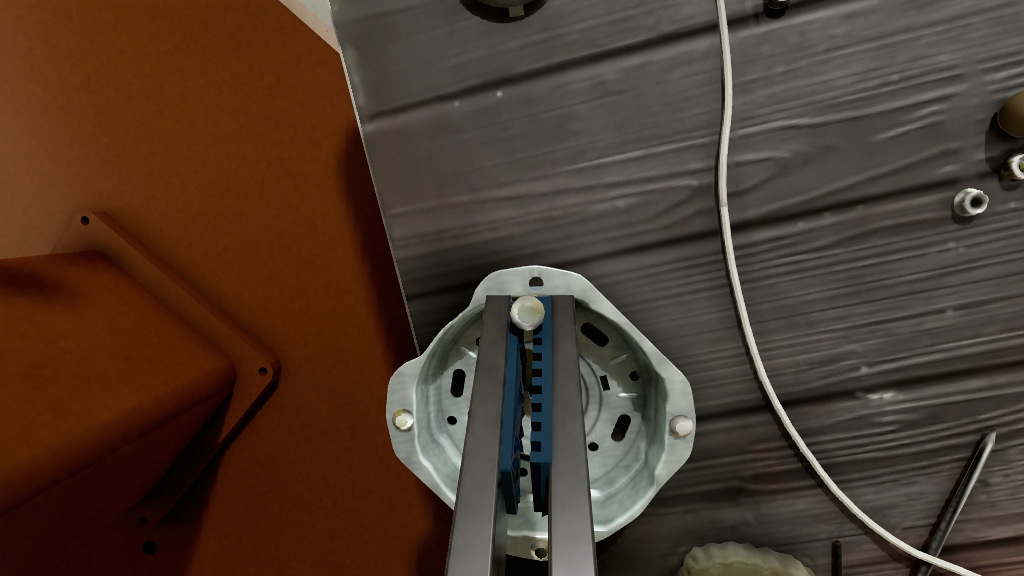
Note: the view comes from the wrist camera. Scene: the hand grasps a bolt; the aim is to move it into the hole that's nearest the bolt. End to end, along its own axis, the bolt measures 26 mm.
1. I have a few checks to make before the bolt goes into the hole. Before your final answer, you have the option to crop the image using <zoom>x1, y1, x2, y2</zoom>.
<zoom>500, 250, 600, 350</zoom>
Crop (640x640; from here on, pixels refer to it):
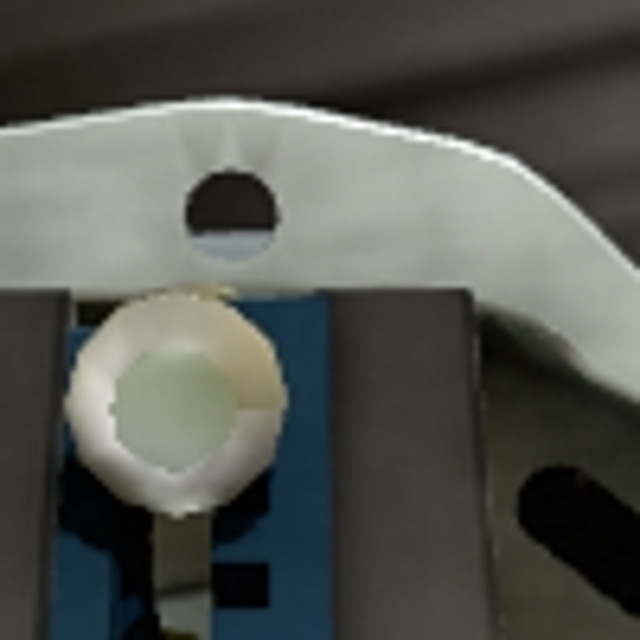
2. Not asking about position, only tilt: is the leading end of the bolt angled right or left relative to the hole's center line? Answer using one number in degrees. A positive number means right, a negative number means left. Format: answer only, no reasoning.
-1
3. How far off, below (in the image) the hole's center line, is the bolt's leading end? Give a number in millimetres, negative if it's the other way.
0.1
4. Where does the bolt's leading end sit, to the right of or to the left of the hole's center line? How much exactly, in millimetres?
Right, 0.3 mm
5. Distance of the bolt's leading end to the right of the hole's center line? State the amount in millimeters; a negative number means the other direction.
0.3
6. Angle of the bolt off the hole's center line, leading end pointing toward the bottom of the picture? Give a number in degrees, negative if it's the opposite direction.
5
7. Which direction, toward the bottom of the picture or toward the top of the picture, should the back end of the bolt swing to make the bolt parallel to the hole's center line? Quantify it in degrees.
Down, 5°
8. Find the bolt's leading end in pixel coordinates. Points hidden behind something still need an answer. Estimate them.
(204, 331)
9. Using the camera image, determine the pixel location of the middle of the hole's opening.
(231, 216)
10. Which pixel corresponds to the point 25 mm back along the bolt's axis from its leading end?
(175, 405)
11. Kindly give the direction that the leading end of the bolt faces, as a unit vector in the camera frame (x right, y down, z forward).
[0.08, -0.07, 0.99]
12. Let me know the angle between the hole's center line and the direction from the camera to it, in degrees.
9°
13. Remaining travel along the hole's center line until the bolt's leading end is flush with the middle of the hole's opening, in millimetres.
Can't tell exactly from nearly end-on: probably 21 to 38 mm. A side view would help.
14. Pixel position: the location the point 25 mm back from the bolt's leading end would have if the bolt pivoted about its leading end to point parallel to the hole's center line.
(164, 472)
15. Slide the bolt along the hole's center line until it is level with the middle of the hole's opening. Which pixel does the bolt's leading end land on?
(237, 218)
